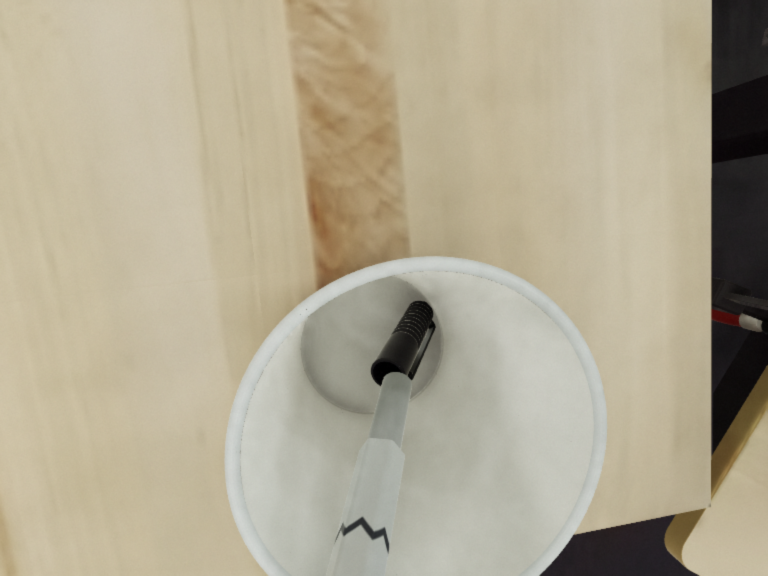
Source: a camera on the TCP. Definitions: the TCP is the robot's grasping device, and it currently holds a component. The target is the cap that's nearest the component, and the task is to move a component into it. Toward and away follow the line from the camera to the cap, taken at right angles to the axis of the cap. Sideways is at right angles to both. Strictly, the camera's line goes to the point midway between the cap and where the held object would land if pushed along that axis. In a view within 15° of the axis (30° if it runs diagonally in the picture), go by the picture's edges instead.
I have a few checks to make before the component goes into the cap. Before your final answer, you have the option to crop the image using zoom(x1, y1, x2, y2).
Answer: zoom(310, 290, 480, 460)
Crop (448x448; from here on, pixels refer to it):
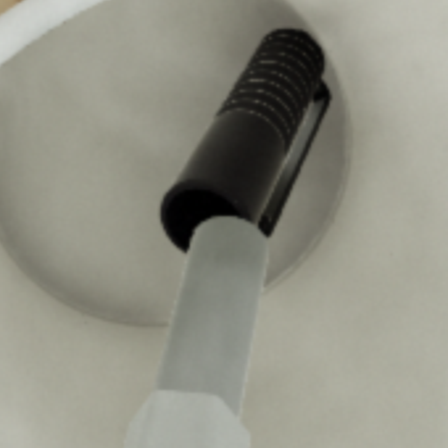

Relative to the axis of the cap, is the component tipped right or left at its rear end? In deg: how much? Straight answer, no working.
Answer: Right, 9°

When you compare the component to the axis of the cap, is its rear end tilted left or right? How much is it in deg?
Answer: Right, 9°

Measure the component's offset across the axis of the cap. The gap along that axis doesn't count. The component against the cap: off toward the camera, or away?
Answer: toward the camera

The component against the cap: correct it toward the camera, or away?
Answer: away

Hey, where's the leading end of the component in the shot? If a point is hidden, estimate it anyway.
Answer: [230, 246]

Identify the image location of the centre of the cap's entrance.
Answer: [204, 223]

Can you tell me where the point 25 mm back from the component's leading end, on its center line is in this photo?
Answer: [192, 416]

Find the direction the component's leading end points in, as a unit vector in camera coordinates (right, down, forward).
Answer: [0.17, -0.48, 0.86]

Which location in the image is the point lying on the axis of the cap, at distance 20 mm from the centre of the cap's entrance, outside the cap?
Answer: [151, 324]

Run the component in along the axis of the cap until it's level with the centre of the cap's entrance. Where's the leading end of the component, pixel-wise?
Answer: [259, 186]

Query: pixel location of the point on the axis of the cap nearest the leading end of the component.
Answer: [172, 283]
